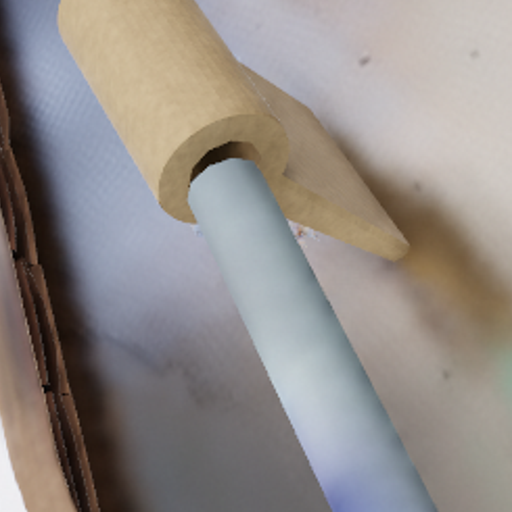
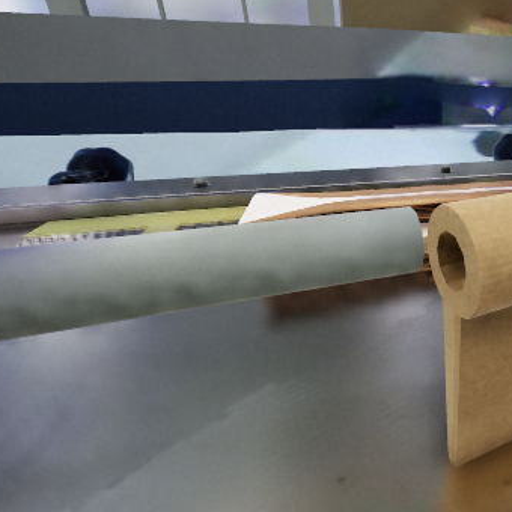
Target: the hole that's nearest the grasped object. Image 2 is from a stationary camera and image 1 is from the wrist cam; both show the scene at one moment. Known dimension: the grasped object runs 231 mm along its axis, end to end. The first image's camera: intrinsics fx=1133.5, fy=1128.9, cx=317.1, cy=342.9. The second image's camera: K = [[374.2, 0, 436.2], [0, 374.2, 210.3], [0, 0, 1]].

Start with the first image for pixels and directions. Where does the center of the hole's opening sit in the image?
[225, 171]
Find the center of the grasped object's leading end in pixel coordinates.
[225, 186]
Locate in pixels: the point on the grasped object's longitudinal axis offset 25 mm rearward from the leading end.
[283, 305]
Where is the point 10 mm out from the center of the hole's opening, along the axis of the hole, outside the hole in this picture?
[250, 210]
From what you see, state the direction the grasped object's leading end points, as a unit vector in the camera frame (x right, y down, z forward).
[-0.39, -0.78, 0.49]
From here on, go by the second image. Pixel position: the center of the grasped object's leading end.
[413, 239]
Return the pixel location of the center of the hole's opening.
[450, 261]
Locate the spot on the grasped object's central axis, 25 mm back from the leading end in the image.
[276, 257]
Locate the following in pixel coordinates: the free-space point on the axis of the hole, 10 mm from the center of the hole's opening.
[407, 271]
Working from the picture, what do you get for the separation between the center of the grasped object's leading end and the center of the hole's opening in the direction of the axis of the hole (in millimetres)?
9.0
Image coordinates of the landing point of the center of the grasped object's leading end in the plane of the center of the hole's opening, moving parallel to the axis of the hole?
[454, 231]
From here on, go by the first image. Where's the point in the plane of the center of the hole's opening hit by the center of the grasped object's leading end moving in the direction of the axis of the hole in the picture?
[202, 150]
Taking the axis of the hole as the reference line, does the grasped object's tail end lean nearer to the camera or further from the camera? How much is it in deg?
0°
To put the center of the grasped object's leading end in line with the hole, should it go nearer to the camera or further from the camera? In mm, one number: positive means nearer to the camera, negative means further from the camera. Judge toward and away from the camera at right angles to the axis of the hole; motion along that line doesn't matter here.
-7.6
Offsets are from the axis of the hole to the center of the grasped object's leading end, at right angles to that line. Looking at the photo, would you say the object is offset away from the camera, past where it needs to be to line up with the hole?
No
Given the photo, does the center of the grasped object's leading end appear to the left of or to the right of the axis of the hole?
Left
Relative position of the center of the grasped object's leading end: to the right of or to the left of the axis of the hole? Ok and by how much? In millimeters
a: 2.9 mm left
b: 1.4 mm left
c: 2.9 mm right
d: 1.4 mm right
b
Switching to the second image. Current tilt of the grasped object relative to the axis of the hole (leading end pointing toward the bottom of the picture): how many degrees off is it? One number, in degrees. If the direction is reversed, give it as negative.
4
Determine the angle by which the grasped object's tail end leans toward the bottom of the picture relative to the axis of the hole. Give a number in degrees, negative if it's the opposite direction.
-4
